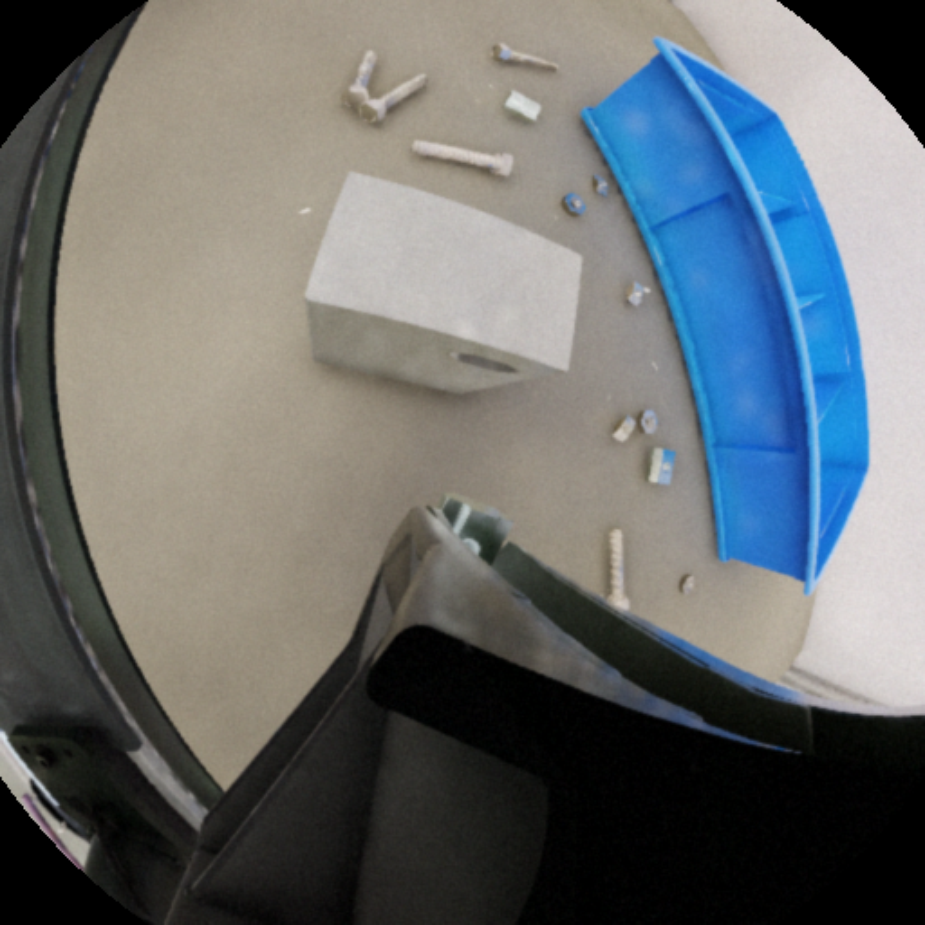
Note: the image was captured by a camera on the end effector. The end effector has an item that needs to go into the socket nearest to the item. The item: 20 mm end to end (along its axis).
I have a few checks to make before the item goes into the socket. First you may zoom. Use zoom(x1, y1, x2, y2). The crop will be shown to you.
zoom(360, 270, 660, 570)
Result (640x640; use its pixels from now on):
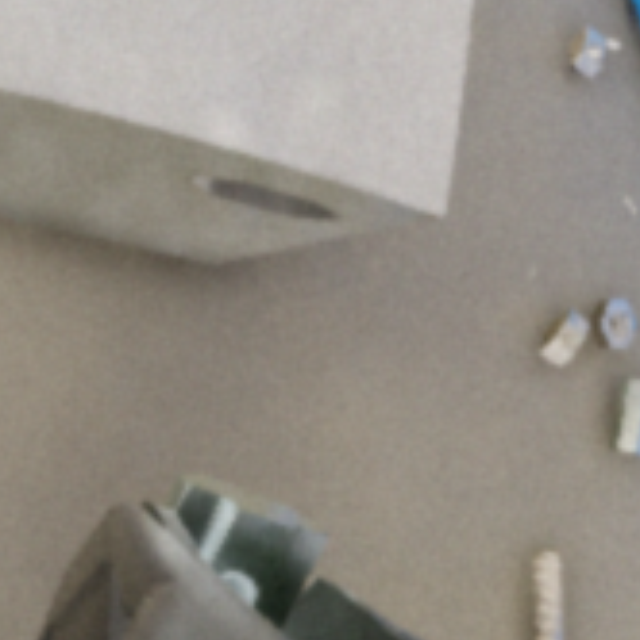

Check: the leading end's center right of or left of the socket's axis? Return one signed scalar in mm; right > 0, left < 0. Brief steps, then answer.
Leading end at (254, 502), socket at (266, 199)
Gap along the axis ≈ 35.9 mm
Pushed straight in, it lands at (314, 182)
Its miss has a component of 44.5 px right
Scale that way ≈ 8.52 px/mm
Offset = 44.5 / 8.52 = 5.2 mm
Answer: 5.2

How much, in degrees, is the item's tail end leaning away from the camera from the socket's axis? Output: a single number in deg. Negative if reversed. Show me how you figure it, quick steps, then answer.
If it were straight, the item would be seen about 97° from end-on
It's seen about 101° from end-on
Its tail end leans 101 - 97 = 4° farther from the camera, so its leading end points closer to the camera
Answer: 4

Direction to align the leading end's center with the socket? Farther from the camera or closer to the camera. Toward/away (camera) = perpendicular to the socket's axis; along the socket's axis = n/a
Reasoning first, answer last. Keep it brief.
Leading end at (254, 502), socket at (266, 199)
Gap along the axis ≈ 35.9 mm
Pushed straight in, it lands at (314, 182)
Its miss has a component of 25.5 px closer to the camera
Scale that way ≈ 2.11 px/mm
Offset = 25.5 / 2.11 = 12.1 mm
Answer: farther

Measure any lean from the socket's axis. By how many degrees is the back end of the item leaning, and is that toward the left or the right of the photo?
15°, toward the left.

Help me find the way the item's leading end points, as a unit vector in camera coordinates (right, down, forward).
[0.43, -0.90, -0.12]

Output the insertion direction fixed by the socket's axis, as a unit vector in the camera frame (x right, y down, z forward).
[0.19, -0.98, -0.02]

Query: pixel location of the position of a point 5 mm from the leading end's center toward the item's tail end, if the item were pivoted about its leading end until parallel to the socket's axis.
(246, 546)
